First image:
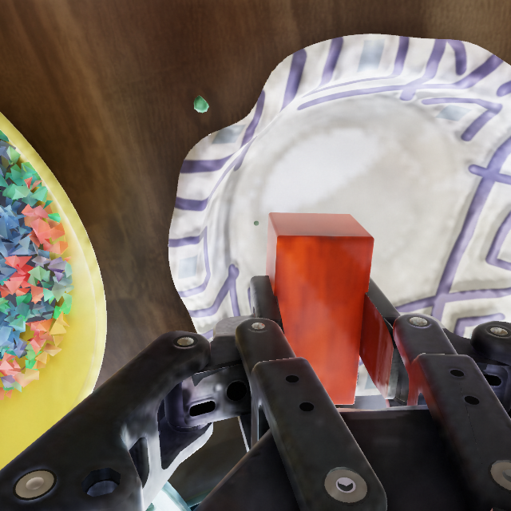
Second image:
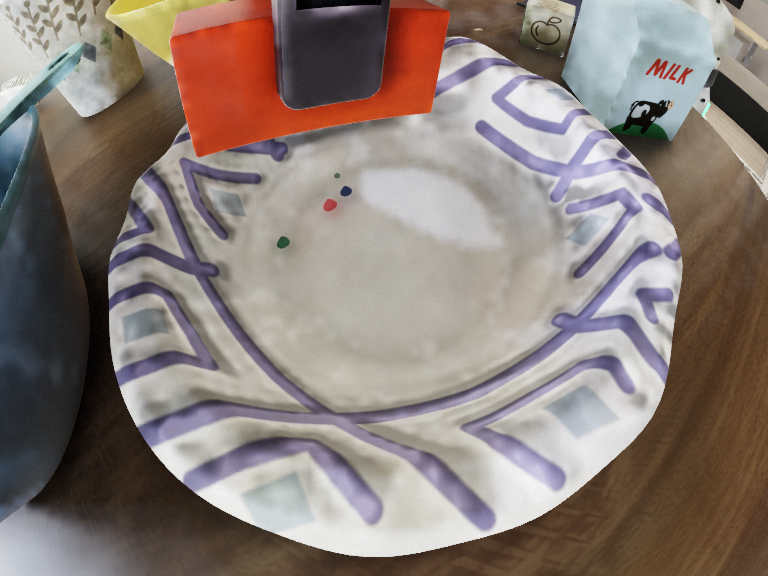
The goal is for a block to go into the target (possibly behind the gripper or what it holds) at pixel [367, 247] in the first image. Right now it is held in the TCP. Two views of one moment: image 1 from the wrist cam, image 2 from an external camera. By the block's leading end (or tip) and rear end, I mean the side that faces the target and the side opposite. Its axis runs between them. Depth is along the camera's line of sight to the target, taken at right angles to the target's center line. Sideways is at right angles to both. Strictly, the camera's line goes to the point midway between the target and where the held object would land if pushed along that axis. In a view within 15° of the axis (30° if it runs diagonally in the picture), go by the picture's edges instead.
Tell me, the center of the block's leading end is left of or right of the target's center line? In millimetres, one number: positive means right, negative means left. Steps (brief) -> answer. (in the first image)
Leading end at x=304, y=290, target at x=367, y=247
Gap along the axis ≈ 8.4 mm
Pushed straight in, it lands at x=299, y=278
Its miss has a component of 74.5 px left
Scale that way ≈ 2.66 px/mm
Offset = 74.5 / 2.66 = 28.0 mm
Final answer: -28.0
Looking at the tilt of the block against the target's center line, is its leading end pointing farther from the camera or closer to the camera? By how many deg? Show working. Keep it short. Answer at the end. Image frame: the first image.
Leading end at x=304, y=290
20 mm back along its center line: x=314, y=315
If it were straight, that would be at x=317, y=324
The difference has a component of 9.1 px closer to the camera
At about 2.36 px/mm, that's 9.1 / 2.36 = 3.9 mm
Its rear end leans asin(3.9 / 20) = 11° that way, so its leading end points farther from the camera
Final answer: Farther, 11°
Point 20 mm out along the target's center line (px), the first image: x=386, y=276
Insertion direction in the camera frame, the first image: [-0.14, -0.50, 0.86]
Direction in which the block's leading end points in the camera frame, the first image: [-0.07, -0.33, 0.94]
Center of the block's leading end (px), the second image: x=306, y=104
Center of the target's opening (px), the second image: x=392, y=167
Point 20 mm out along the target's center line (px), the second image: x=390, y=98
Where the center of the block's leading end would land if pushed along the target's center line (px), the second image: x=312, y=128
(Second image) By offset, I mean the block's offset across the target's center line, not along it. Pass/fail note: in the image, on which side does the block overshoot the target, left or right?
Left
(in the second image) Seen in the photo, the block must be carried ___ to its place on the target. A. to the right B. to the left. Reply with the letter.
A
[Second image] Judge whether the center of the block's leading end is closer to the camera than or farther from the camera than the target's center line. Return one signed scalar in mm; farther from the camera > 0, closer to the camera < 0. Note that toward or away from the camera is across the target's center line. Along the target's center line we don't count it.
20.6
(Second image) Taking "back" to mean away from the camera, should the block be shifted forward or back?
forward
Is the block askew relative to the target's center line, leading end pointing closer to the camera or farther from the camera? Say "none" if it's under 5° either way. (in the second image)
Closer
